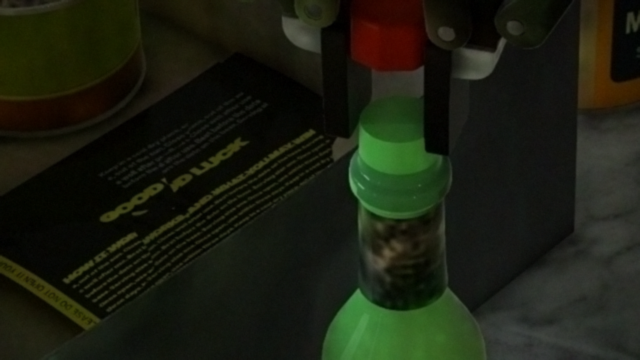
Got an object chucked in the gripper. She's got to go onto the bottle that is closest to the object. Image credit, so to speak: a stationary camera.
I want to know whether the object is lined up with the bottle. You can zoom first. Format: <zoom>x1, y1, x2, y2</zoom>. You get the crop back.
<zoom>260, 0, 510, 250</zoom>
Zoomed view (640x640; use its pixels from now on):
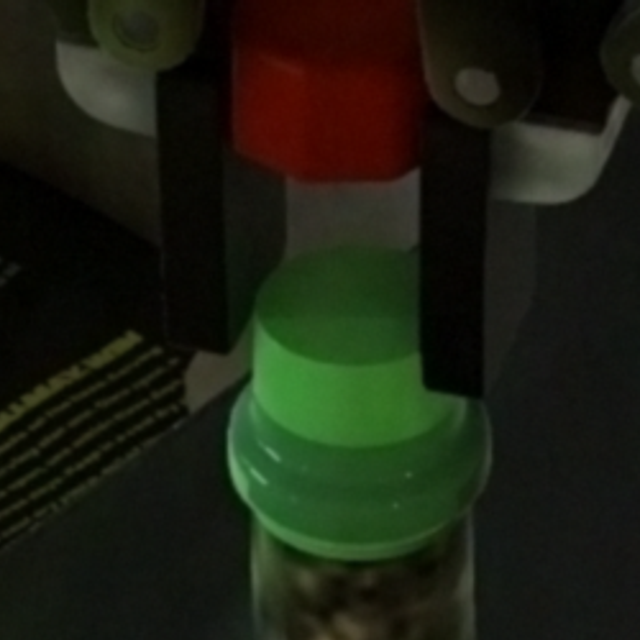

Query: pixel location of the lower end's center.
[340, 126]

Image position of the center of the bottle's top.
[356, 303]

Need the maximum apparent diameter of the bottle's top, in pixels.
203 px

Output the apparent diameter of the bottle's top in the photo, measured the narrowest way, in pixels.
125 px

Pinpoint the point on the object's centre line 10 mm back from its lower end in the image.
[341, 43]

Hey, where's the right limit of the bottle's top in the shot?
[459, 301]

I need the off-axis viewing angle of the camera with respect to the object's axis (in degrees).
59 deg

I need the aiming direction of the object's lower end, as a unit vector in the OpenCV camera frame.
[0.00, 0.83, 0.55]

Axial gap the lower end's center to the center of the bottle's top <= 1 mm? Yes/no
no

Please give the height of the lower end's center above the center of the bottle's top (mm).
21.5 mm

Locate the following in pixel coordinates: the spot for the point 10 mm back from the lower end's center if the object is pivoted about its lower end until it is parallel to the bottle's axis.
[339, 48]

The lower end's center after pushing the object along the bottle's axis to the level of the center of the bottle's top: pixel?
[343, 289]

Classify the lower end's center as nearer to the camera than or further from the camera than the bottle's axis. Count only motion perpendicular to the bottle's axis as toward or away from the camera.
further

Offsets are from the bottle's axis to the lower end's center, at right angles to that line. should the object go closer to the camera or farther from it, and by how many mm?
closer to the camera, 2.6 mm

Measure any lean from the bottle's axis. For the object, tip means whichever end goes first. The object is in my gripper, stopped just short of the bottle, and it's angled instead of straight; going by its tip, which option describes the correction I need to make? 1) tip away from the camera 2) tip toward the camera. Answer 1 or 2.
1

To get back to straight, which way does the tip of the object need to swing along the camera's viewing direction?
Away from the camera

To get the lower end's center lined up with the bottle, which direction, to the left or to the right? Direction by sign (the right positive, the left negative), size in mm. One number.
+1.3

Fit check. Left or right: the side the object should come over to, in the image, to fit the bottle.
Right

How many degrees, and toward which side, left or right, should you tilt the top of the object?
2 degrees, left

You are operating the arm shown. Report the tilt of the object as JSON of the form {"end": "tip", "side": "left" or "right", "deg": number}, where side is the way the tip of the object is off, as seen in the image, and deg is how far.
{"end": "tip", "side": "left", "deg": 2}
